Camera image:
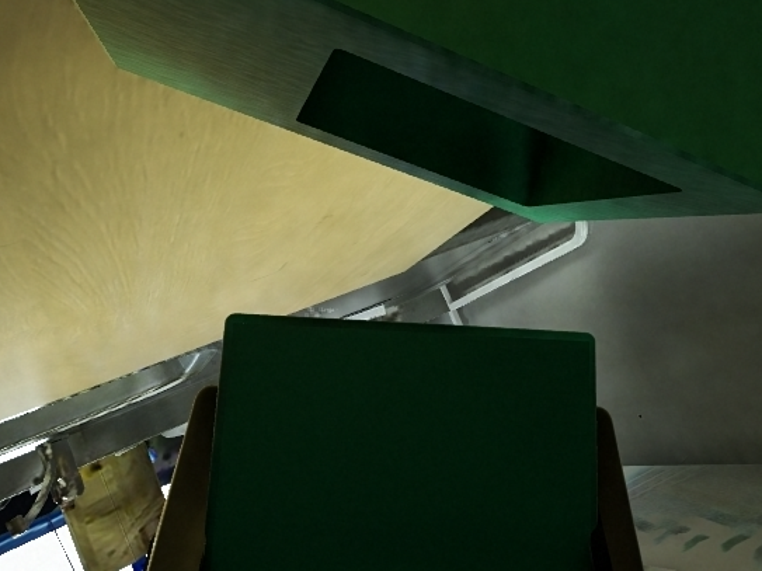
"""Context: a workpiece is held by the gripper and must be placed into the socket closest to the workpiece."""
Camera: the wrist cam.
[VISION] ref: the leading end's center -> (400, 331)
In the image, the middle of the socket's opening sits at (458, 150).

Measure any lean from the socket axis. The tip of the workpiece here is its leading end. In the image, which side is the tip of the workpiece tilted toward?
Left
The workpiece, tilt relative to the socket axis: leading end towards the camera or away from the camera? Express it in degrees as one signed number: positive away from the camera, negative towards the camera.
7
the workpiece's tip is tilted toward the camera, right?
no
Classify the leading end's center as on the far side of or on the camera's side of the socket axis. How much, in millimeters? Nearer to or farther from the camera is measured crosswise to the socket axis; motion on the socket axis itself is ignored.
5.4 mm to the far side
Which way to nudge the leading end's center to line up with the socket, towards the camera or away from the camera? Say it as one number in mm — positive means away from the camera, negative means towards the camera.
-5.4
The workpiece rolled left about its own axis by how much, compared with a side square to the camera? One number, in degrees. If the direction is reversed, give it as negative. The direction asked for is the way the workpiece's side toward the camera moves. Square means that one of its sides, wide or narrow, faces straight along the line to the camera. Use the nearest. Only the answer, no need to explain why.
-5
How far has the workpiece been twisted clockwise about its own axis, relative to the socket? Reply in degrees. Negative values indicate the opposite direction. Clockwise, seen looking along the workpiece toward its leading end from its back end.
-11
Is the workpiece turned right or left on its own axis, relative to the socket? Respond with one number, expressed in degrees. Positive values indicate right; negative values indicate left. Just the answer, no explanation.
-11
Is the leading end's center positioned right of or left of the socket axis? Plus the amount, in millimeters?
0.2 mm left
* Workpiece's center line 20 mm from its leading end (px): (394, 453)
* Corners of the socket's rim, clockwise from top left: (335, 46), (688, 191), (526, 207), (292, 119)
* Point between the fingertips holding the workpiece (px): (402, 409)
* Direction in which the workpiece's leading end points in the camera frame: [0.05, -0.98, 0.20]
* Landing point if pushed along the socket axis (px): (455, 156)
